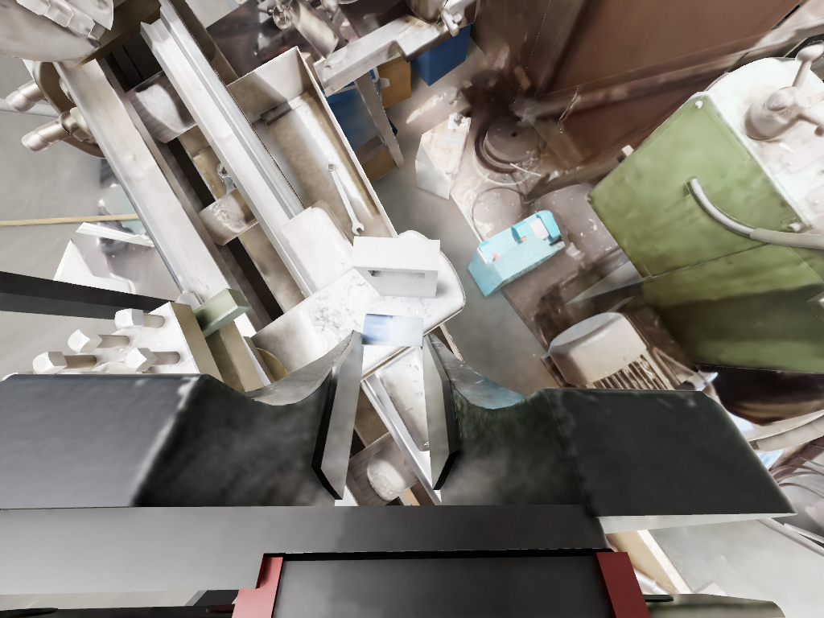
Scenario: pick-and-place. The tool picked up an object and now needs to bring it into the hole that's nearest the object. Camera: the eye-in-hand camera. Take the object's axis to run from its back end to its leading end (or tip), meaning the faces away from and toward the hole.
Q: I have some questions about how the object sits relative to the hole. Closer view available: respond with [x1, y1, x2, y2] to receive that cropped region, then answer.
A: [350, 260, 480, 390]
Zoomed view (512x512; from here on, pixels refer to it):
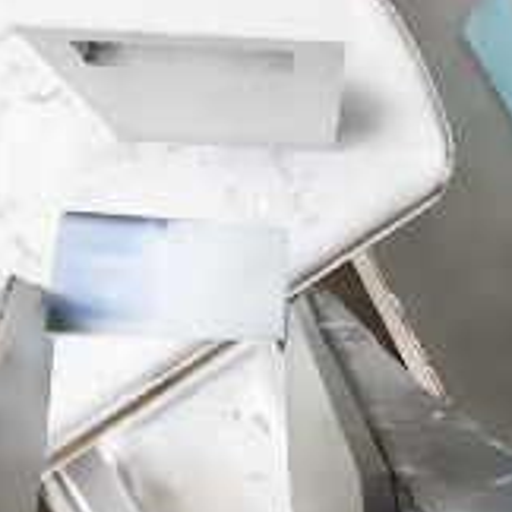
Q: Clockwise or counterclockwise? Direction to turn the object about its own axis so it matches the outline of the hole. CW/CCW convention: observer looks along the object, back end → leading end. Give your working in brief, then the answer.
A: Across its leading end, its midline runs from (59, 211) to (285, 229)
Matched to the hole, that would run from (61, 212) to (286, 228)
So it's rolled about 7° clockwise
Answer: counterclockwise
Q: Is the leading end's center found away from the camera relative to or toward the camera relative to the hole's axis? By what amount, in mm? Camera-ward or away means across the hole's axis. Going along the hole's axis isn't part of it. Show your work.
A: Leading end at (173, 220), hole at (185, 58)
Gap along the axis ≈ 23.6 mm
Pushed straight in, it lands at (186, 39)
Its miss has a component of 19.8 px toward the camera
Scale that way ≈ 1.75 px/mm
Offset = 19.8 / 1.75 = 11.3 mm
Answer: toward, 11.3 mm
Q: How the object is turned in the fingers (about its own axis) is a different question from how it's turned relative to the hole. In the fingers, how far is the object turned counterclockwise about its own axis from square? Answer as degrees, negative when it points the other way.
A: -1
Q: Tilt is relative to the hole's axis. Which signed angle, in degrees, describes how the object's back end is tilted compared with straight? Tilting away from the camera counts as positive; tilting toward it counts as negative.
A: +2°
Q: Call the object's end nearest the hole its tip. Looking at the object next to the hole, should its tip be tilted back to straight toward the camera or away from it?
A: Its tip should be tilted back away from the camera.
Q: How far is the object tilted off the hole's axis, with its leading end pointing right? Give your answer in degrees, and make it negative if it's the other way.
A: 0
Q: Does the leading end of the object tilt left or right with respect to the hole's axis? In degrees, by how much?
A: 0°
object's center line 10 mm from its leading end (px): (167, 299)
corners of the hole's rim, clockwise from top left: (67, 39), (294, 51), (295, 76), (87, 65)
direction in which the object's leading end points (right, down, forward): [0.07, -0.99, 0.09]
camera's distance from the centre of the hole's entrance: 16.5 cm
